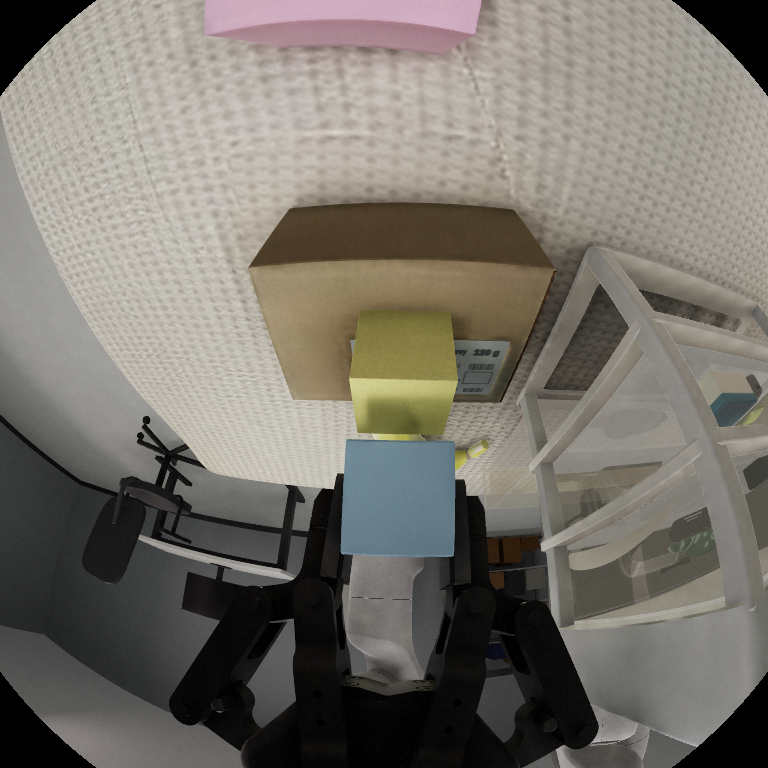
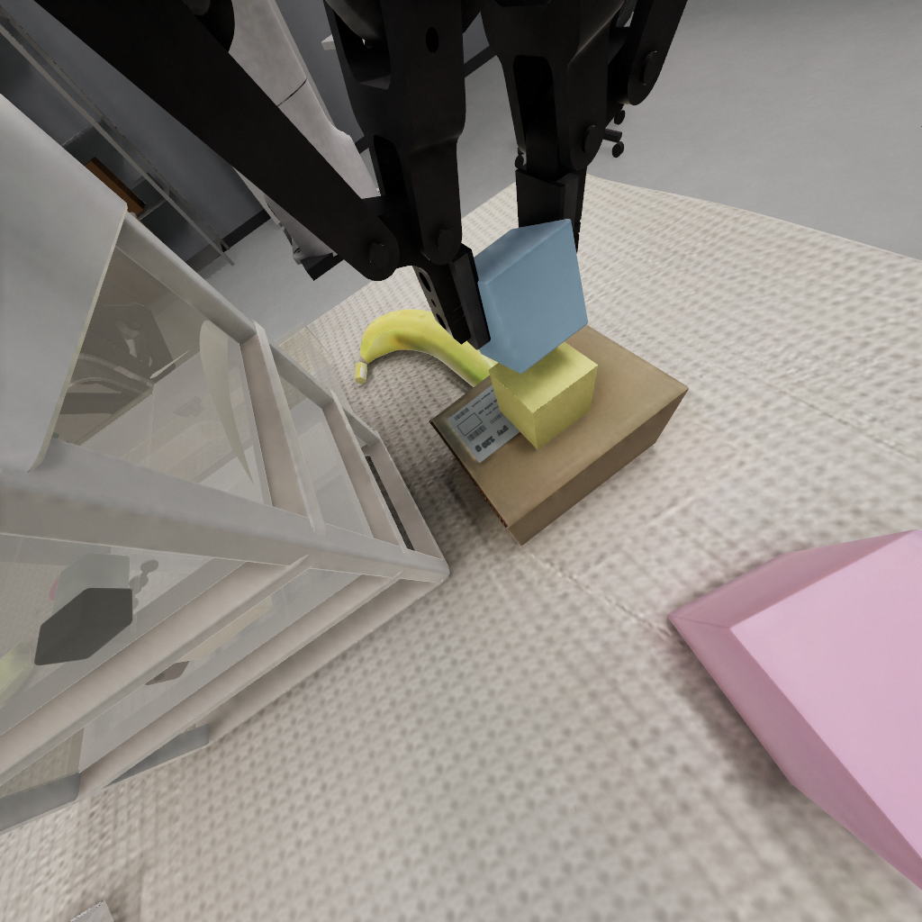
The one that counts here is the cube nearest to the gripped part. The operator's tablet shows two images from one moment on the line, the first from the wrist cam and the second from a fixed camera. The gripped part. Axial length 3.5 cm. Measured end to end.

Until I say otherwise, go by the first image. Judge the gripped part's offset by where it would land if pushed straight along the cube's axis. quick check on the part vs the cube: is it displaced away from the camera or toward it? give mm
away from the camera, 5.4 mm
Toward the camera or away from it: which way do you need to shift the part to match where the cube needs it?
Toward
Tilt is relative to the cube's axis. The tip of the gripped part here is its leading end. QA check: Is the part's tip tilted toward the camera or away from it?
The tip is tilted 19° toward the camera.
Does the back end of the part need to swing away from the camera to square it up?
No
